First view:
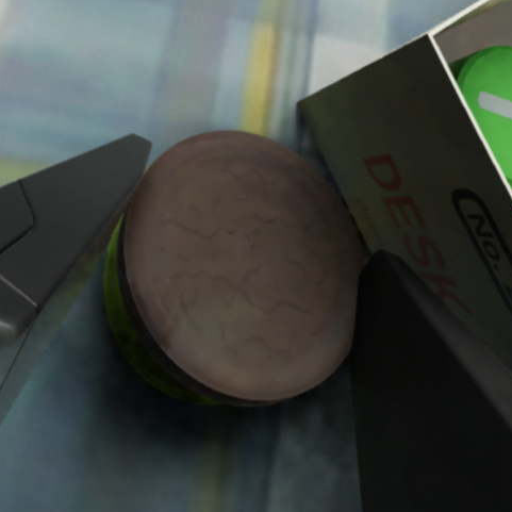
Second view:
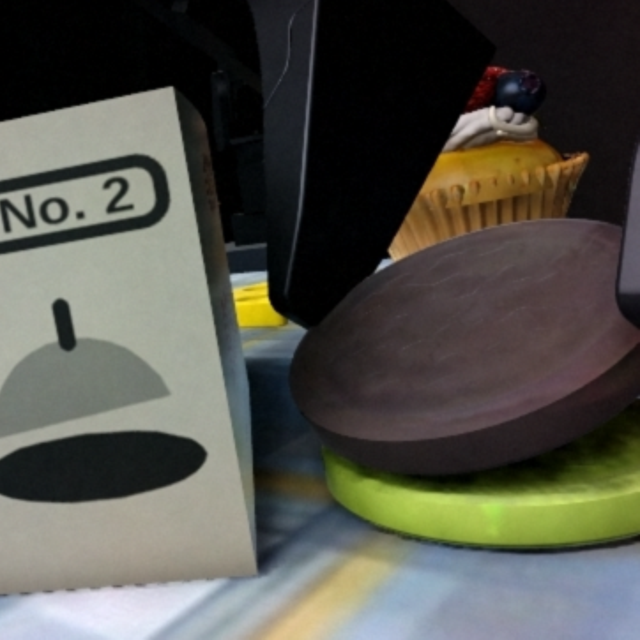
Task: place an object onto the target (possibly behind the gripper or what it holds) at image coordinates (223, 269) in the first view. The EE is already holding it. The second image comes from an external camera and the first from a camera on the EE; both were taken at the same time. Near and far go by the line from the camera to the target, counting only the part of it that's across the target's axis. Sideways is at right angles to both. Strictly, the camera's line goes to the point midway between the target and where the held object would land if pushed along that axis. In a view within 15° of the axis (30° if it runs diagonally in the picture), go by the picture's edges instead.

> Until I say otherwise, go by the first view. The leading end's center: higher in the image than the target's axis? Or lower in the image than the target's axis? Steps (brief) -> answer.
Leading end at (240, 257), target at (223, 269)
Gap along the axis ≈ 11.1 mm
Pushed straight on, it lands at (226, 253)
Its miss has a component of 16.2 px toward the top of the picture
Scale that way ≈ 5.55 px/mm
Offset = 16.2 / 5.55 = 2.9 mm
Final answer: higher

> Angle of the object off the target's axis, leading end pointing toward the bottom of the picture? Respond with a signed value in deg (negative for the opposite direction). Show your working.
Leading end at (240, 257)
10 mm back along its center line: (262, 236)
If it were straight, that would be at (255, 262)
The difference has a component of 25.6 px toward the top of the picture
At about 6.54 px/mm, that's 25.6 / 6.54 = 3.9 mm
Its tail end leans asin(3.9 / 10) = 23° that way, so its leading end points toward the bottom of the picture
Final answer: 23

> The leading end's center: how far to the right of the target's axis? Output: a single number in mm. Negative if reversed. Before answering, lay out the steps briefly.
Leading end at (240, 257), target at (223, 269)
Gap along the axis ≈ 11.1 mm
Pushed straight on, it lands at (226, 253)
Its miss has a component of 2.5 px to the right
Scale that way ≈ 4.98 px/mm
Offset = 2.5 / 4.98 = 0.5 mm
Final answer: 0.5

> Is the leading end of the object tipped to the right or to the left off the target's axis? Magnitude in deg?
9° left

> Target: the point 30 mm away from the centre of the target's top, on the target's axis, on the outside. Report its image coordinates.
(268, 288)

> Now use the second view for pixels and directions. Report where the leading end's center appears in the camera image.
(471, 355)

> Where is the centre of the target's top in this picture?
(492, 431)

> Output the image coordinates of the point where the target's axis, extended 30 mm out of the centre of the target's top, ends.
(460, 207)

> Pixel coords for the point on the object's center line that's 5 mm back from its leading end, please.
(456, 324)

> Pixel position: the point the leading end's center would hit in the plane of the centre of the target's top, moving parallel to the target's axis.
(483, 438)
